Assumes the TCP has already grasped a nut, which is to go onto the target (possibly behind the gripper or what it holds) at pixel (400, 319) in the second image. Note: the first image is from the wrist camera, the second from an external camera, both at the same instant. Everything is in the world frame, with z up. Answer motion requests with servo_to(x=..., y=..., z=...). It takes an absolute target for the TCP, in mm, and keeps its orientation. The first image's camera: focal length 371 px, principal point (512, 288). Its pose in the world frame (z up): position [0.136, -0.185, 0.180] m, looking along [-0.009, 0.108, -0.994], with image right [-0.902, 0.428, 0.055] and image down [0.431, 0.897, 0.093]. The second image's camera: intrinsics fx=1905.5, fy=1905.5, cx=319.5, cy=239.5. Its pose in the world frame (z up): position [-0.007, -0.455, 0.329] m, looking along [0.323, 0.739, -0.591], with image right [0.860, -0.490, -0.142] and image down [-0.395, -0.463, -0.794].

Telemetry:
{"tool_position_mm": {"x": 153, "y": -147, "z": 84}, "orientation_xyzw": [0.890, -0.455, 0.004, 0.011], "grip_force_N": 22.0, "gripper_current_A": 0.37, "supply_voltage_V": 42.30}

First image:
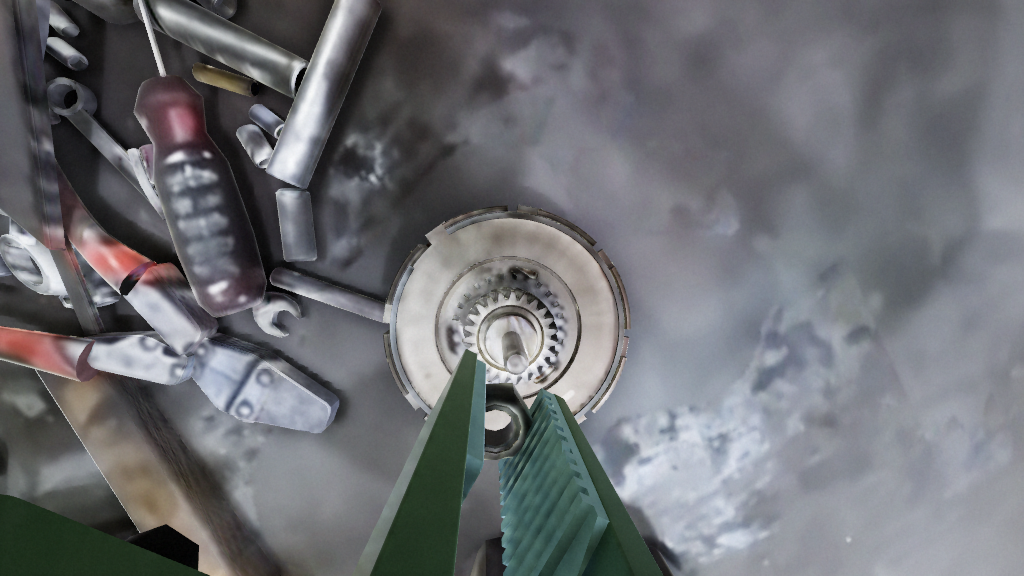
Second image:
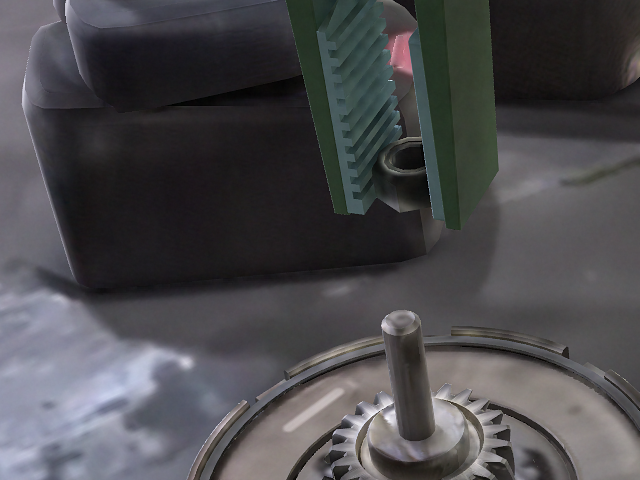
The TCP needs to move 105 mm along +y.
servo_to(x=153, y=-42, z=84)

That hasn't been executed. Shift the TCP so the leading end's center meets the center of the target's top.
servo_to(x=144, y=-147, z=50)
